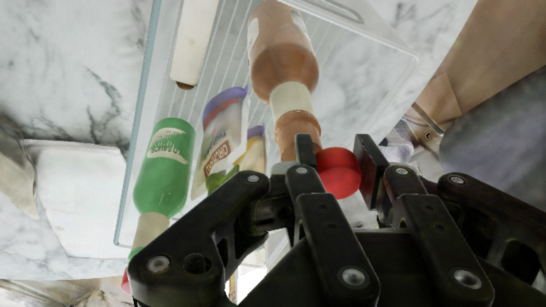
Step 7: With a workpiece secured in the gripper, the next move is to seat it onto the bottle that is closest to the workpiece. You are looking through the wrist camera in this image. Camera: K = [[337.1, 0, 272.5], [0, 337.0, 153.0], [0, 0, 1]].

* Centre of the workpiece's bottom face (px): (332, 165)
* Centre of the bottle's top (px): (302, 157)
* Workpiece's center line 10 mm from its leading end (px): (334, 180)
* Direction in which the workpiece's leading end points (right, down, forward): [0.01, -0.68, 0.73]
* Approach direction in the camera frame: [-0.06, -0.67, 0.74]
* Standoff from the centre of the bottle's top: 8.3 mm
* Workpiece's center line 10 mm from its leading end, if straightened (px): (336, 180)
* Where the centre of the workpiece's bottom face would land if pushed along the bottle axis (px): (329, 154)
